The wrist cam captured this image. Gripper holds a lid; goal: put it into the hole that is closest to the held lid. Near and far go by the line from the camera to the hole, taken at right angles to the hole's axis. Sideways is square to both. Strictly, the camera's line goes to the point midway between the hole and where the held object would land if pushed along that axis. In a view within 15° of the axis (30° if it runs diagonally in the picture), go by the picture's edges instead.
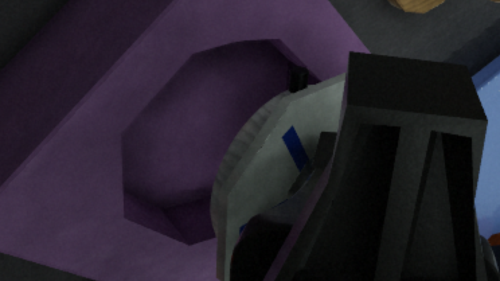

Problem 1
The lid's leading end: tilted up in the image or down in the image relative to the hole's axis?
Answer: down
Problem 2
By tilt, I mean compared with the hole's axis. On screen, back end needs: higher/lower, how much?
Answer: Lower, 9°
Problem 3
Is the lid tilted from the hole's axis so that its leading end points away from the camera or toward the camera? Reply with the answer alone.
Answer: toward
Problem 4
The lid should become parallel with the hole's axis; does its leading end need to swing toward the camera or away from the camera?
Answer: away
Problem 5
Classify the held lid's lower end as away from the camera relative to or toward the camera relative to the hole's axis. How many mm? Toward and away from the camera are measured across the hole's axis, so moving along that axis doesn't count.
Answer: away, 7 mm
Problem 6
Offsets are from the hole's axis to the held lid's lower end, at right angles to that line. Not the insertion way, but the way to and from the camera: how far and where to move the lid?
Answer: 7 mm closer to the camera
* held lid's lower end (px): (281, 167)
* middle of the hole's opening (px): (233, 144)
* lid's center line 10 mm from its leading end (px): (302, 179)
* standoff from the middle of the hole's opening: 18 mm
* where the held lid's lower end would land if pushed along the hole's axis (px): (253, 142)
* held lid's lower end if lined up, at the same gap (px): (260, 170)
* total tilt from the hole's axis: 11 degrees
